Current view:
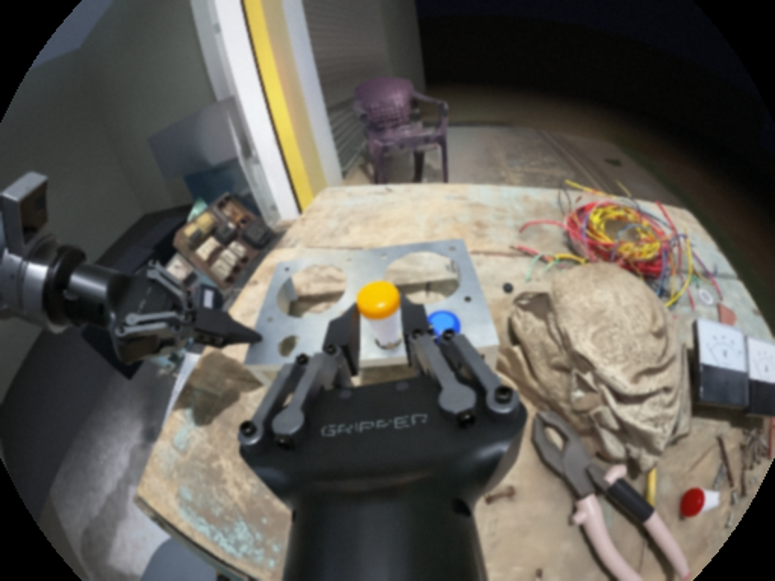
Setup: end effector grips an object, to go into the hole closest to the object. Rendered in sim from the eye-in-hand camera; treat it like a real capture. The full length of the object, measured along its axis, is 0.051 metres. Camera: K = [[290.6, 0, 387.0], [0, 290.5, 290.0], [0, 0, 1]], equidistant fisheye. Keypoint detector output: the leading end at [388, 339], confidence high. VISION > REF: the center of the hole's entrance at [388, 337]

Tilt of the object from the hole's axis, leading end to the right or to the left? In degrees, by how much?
Right, 1 deg
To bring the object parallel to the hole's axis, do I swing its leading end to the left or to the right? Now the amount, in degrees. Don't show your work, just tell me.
Left, 1 deg
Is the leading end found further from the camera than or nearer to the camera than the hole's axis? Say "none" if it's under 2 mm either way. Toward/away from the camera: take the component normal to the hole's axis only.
Nearer
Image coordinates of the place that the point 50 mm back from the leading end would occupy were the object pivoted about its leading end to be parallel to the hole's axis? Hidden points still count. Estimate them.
[378, 292]
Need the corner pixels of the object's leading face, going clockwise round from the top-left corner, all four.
[378, 336], [395, 331], [399, 342], [381, 348]
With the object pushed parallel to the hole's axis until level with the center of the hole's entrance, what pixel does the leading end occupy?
[389, 341]
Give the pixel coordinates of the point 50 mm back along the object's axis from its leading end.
[376, 293]
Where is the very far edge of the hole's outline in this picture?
[386, 327]
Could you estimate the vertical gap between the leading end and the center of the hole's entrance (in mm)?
3 mm
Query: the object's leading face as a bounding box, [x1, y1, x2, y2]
[378, 331, 399, 348]
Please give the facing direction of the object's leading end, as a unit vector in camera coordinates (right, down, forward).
[0.15, 0.70, 0.70]
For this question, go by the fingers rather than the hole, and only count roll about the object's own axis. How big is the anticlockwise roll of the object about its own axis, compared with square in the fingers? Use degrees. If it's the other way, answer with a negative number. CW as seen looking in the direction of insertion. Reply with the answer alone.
8
